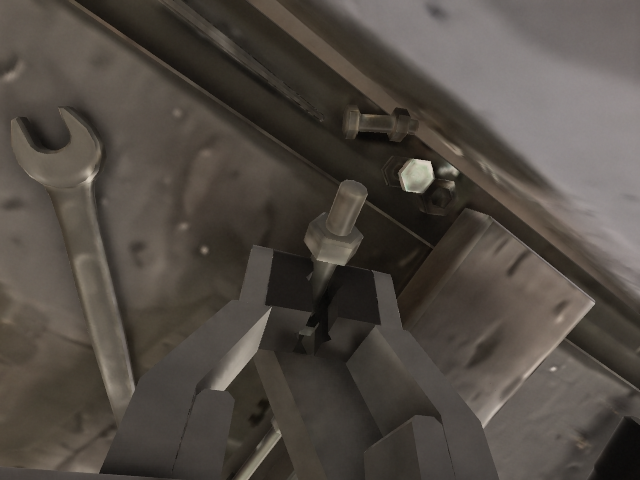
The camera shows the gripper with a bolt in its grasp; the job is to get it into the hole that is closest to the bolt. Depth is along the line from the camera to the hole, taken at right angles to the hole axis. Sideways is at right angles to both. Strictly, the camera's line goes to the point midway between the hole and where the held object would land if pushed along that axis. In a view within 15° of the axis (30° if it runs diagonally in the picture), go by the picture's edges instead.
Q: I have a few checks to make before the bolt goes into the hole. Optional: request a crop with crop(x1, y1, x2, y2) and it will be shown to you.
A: crop(200, 170, 410, 380)
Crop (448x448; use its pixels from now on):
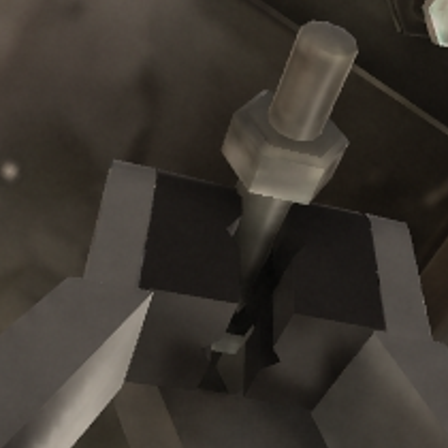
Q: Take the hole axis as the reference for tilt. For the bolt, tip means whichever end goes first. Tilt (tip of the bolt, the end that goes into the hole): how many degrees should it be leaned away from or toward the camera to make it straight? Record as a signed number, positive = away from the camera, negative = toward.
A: 4°
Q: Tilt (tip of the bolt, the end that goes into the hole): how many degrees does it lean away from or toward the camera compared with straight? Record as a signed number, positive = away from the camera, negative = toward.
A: -4°
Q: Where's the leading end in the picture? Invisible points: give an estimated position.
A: [212, 317]
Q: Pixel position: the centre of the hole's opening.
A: [214, 352]
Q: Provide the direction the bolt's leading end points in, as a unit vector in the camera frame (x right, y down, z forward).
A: [-0.29, 0.74, 0.61]
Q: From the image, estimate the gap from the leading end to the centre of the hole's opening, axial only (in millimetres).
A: 7.1 mm
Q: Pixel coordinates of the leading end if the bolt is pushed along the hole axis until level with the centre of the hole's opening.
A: [199, 344]
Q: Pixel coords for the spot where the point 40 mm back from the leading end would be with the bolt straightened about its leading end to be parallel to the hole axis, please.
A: [316, 92]
